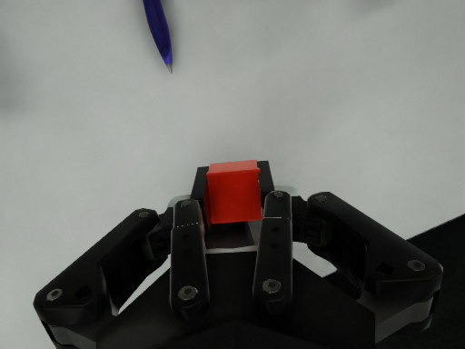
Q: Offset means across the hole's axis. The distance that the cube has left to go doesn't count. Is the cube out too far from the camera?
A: No

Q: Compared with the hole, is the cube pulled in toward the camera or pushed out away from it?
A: Pulled in

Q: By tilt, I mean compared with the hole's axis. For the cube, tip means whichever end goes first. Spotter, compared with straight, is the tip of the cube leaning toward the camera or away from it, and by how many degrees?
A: Toward the camera, 19°

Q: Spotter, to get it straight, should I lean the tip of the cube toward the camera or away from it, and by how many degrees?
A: Away from the camera, 19°

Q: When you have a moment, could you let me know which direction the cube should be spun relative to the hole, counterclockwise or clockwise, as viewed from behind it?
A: Counterclockwise

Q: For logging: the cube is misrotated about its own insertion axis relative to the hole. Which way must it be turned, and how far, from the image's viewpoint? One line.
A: counterclockwise 10 degrees

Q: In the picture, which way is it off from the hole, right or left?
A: right
